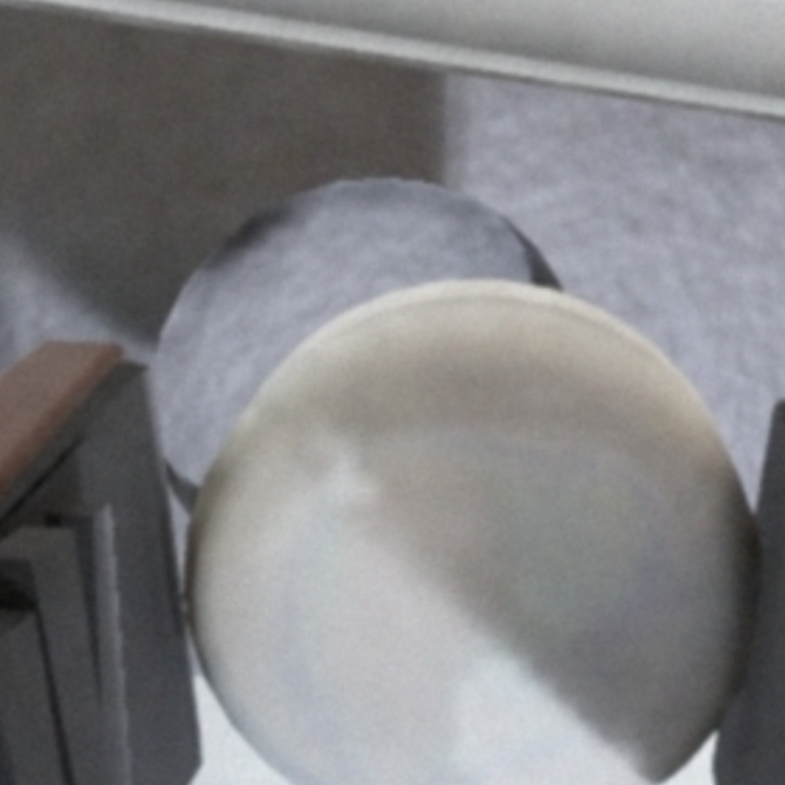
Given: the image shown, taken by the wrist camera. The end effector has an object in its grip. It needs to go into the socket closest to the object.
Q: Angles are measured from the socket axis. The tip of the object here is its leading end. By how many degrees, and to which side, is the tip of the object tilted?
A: 19.6° to the right

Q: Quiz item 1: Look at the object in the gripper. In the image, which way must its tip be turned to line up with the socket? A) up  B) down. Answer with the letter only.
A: A

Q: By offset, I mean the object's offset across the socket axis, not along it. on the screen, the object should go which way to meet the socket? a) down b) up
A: a
